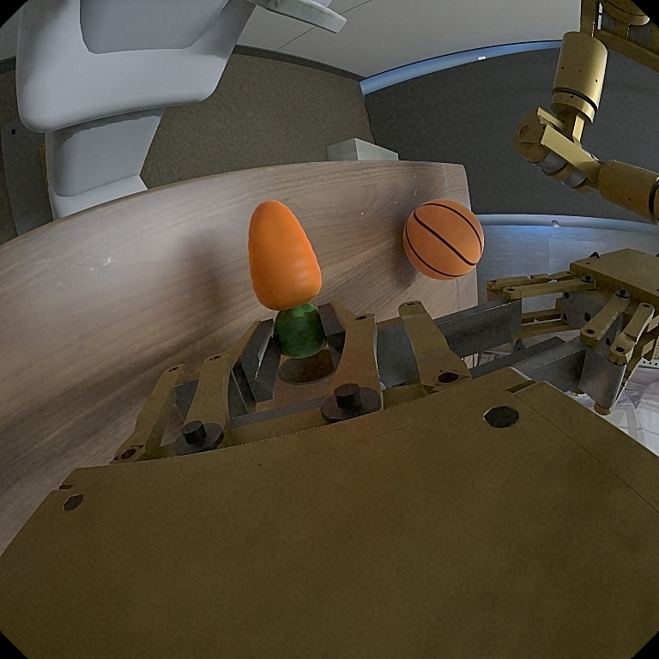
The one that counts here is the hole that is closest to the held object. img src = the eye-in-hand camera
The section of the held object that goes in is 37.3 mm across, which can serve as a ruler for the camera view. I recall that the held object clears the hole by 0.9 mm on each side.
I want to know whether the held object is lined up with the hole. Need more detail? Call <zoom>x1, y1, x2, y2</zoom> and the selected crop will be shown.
<zoom>120, 130, 410, 420</zoom>
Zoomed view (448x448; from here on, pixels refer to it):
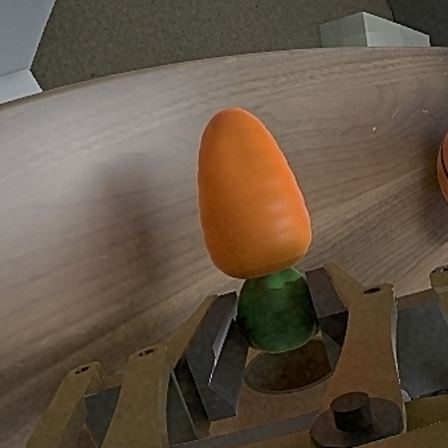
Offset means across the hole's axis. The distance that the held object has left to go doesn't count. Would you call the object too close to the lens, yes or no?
Yes
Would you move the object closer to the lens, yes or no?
No
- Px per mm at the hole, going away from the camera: 1.2
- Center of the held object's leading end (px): (288, 348)
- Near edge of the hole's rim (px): (301, 387)
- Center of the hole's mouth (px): (294, 363)
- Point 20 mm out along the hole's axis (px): (282, 320)
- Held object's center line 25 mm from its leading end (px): (271, 286)
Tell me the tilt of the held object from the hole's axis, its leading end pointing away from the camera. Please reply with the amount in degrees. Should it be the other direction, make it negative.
-13
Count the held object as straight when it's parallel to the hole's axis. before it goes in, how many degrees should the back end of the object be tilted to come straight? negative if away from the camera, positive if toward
+13°
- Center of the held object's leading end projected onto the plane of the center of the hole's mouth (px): (295, 372)
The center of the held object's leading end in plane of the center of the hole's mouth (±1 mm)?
No
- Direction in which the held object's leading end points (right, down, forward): [0.24, 0.95, 0.18]
